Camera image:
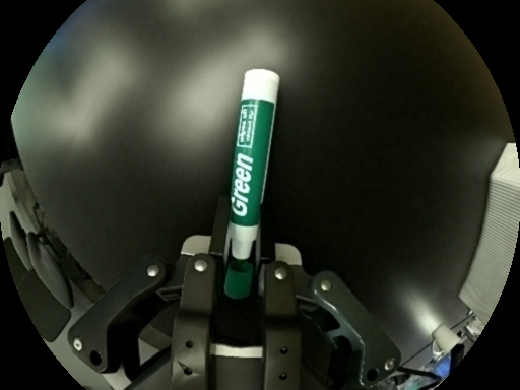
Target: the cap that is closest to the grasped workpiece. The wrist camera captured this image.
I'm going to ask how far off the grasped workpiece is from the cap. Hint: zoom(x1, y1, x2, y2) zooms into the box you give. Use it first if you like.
zoom(180, 170, 290, 280)
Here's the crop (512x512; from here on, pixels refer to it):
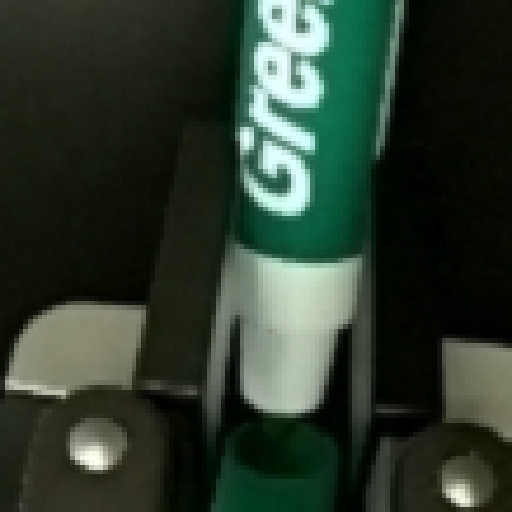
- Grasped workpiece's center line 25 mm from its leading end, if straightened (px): [292, 274]
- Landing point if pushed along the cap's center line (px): [277, 450]
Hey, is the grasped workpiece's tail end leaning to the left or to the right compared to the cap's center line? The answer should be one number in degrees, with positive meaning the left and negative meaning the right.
-1
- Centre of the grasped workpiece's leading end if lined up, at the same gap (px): [284, 433]
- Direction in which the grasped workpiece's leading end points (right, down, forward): [-0.13, 0.96, 0.24]
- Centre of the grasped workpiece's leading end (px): [278, 435]
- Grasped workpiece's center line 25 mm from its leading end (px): [294, 274]
